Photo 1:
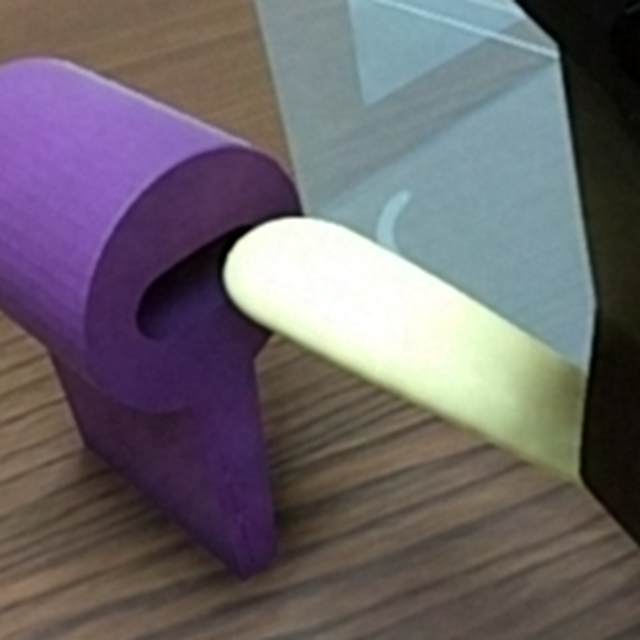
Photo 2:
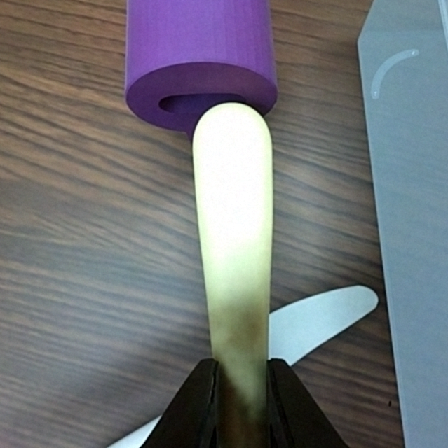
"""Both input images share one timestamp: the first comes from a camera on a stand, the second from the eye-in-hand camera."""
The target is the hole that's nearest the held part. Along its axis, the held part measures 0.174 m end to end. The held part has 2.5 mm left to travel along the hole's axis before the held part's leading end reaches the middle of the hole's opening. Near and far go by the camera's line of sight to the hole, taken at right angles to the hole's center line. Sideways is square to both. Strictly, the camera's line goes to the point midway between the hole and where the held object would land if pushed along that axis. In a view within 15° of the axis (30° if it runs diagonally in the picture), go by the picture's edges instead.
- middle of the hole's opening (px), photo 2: (202, 103)
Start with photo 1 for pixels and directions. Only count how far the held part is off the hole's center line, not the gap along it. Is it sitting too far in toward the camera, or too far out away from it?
Too far out away from it
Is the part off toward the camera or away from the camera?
away from the camera
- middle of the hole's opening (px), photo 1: (203, 281)
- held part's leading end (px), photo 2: (230, 104)
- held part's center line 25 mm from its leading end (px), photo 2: (234, 185)
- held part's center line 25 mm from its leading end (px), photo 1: (361, 306)
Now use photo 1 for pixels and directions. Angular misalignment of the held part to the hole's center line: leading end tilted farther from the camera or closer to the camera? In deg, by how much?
0.9° farther
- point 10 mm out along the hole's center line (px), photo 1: (244, 306)
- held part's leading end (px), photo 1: (248, 244)
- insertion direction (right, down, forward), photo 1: [-0.66, -0.29, 0.69]
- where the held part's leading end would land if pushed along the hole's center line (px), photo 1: (238, 239)
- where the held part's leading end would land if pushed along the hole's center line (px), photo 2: (229, 97)
